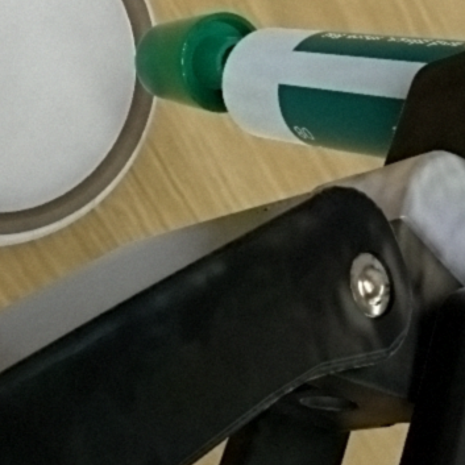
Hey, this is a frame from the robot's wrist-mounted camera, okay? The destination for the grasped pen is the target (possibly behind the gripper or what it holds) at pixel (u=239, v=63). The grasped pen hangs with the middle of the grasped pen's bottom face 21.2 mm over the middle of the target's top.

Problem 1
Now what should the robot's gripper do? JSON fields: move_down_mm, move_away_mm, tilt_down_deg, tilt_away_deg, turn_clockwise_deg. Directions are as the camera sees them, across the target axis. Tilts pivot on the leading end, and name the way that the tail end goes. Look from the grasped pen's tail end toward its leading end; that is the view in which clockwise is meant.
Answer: {"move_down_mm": -3.1, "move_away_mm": 6.6, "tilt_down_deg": -2, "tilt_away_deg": 1, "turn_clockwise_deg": 0}
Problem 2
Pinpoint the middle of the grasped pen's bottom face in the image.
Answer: (268, 82)
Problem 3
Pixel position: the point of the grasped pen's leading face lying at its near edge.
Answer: (220, 80)
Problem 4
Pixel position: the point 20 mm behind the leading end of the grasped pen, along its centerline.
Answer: (335, 91)
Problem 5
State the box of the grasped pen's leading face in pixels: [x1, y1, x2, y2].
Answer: [220, 27, 315, 137]
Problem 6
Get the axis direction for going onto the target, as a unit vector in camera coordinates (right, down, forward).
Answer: [-0.49, -0.02, 0.87]
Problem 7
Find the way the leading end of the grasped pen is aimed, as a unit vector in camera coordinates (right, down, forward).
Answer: [-0.47, -0.05, 0.88]
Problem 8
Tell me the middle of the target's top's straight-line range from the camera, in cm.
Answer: 23.4 cm
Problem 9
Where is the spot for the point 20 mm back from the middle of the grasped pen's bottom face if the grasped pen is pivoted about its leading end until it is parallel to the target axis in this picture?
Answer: (337, 87)
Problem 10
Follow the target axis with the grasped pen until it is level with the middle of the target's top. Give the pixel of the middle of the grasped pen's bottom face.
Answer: (206, 78)
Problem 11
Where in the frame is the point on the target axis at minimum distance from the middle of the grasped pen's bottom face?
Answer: (302, 65)
